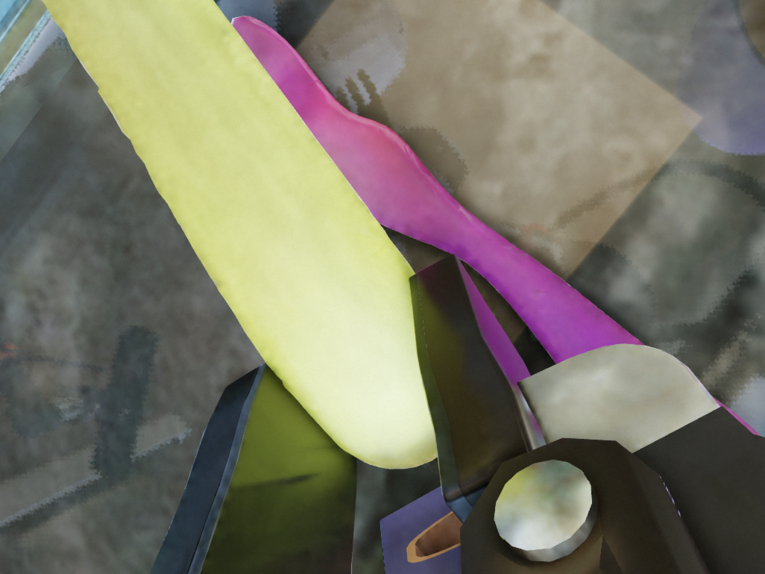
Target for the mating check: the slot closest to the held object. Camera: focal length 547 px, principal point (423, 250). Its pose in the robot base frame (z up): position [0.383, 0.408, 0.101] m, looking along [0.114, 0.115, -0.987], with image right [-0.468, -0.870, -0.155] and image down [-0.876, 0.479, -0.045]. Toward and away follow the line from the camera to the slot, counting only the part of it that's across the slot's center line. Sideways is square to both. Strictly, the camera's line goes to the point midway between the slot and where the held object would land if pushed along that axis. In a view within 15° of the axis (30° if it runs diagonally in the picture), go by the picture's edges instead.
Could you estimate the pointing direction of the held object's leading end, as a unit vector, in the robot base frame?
[-0.88, 0.00, -0.47]
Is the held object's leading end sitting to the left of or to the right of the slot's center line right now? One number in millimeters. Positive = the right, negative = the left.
-0.5
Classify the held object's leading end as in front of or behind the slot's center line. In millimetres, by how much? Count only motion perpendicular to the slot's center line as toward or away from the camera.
behind, 3.5 mm
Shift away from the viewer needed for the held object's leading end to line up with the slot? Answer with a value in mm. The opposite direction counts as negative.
-3.5
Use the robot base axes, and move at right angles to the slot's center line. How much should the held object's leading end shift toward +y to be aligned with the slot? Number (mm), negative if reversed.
-1.6
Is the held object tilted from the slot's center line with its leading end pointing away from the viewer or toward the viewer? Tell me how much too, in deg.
toward, 1°
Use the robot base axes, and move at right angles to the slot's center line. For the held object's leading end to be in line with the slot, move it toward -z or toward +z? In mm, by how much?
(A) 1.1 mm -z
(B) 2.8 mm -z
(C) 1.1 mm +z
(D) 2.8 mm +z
D
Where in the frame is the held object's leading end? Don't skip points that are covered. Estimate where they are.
(438, 453)
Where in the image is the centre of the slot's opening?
(484, 511)
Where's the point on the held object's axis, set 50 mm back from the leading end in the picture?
(227, 162)
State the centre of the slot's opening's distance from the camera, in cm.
9.0 cm
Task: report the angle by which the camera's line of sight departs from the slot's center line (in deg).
43°
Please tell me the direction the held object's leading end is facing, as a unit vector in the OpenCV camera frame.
[0.49, 0.79, 0.36]
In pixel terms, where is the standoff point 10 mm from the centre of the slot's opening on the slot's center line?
(453, 468)
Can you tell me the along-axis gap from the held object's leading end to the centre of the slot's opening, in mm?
10.8 mm
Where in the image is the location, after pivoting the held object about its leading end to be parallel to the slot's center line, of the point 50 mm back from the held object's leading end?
(227, 163)
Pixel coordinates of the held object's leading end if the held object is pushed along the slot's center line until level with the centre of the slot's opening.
(471, 498)
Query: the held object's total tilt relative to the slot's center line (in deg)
1°
